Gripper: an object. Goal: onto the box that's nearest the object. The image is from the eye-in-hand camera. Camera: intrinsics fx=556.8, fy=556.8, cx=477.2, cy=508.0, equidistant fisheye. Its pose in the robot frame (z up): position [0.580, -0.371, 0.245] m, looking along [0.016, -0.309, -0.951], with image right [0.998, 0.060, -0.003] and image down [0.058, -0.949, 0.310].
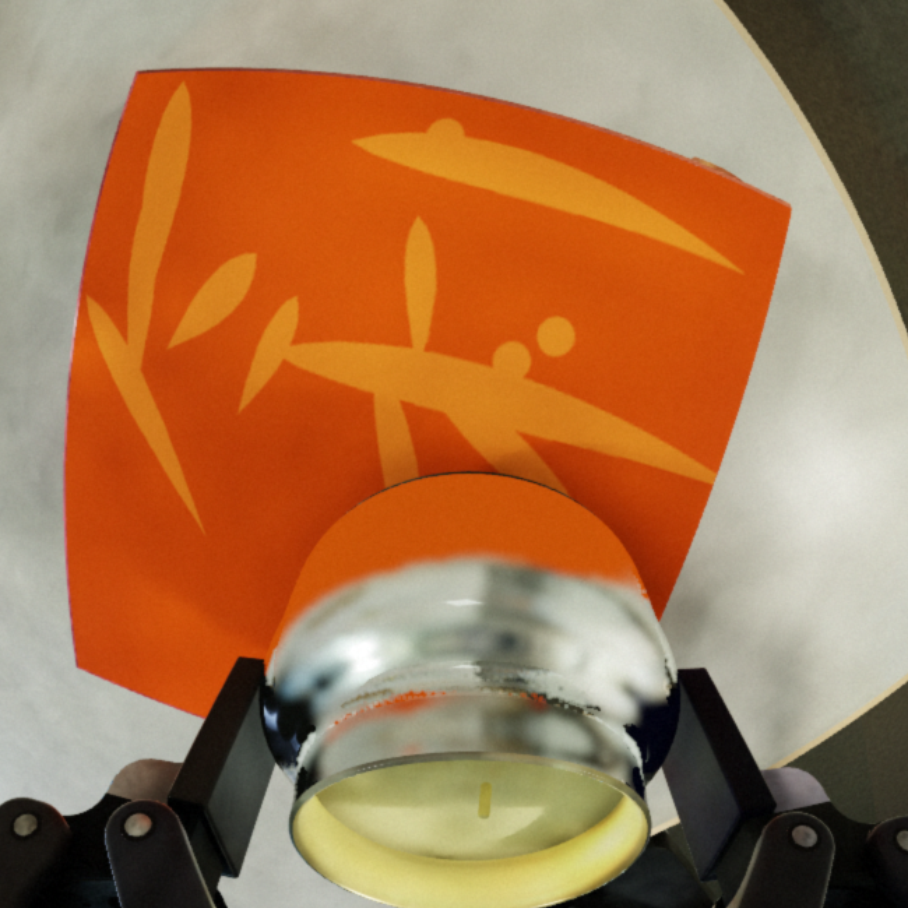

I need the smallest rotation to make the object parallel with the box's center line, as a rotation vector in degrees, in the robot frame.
[-10, -1, 0]

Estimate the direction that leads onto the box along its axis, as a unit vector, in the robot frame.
[0.00, 0.00, -1.00]

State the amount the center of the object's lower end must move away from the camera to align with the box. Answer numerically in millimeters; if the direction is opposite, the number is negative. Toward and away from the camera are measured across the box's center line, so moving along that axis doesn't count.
-17

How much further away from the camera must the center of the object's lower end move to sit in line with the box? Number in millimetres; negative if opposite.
-17

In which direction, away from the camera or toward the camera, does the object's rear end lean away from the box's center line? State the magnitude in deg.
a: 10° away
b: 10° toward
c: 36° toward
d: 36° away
a

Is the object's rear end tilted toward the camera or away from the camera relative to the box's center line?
away

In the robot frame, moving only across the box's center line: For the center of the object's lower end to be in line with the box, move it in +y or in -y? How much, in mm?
+y, 19 mm

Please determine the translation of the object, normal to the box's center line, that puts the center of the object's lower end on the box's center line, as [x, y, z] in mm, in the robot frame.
[13.5, 19.4, 0.0]
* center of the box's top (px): [525, 513]
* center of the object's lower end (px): [469, 622]
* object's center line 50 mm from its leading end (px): [469, 804]
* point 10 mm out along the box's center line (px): [528, 525]
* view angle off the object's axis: 40°
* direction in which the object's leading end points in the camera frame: [-0.01, -0.47, 0.88]
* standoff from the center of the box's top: 26 mm
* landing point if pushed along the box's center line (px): [471, 575]
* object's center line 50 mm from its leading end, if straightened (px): [464, 772]
